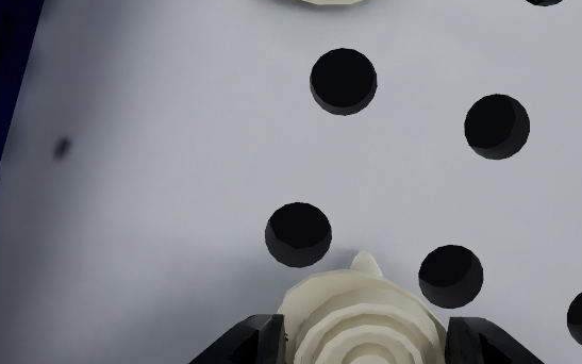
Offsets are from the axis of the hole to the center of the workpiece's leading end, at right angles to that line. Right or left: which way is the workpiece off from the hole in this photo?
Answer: It's off to the right.
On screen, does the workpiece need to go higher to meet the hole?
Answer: Yes
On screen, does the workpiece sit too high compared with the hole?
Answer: No
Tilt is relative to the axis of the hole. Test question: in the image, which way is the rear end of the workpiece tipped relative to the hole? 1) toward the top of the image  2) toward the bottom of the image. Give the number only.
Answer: 2
